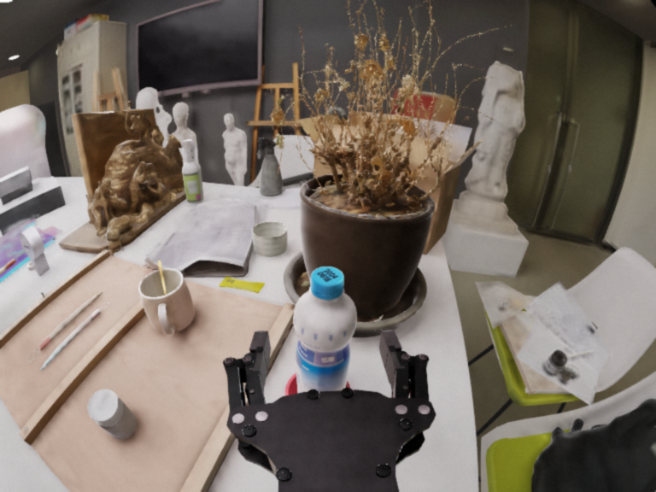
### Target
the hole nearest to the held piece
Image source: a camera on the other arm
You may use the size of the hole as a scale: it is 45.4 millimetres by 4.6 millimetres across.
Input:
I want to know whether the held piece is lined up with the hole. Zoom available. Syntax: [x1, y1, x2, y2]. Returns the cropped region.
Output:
[0, 200, 100, 300]
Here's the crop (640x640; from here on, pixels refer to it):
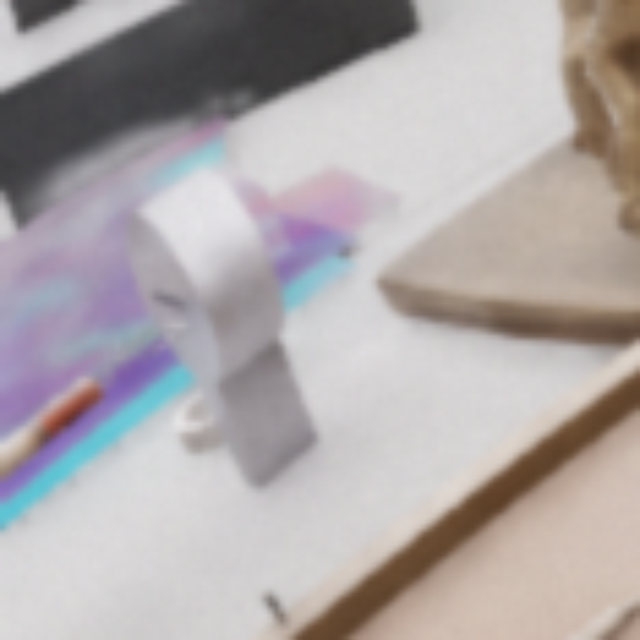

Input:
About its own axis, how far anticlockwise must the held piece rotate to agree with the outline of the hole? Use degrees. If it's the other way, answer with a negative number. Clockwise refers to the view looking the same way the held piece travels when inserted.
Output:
-6

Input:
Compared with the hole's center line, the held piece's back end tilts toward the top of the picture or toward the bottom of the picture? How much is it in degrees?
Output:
down, 1 degree

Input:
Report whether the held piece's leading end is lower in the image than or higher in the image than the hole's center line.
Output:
lower
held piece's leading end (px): [174, 325]
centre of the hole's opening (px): [170, 301]
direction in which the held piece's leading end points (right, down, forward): [0.14, -0.51, 0.85]
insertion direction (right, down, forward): [0.14, -0.50, 0.85]
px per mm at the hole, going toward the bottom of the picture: 2.3

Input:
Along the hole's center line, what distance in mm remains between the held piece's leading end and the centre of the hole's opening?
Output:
Unclear from this far: probably 0 to 30 mm. A closer look would help.
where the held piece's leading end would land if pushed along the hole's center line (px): [178, 321]
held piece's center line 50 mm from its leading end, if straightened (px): [92, 389]
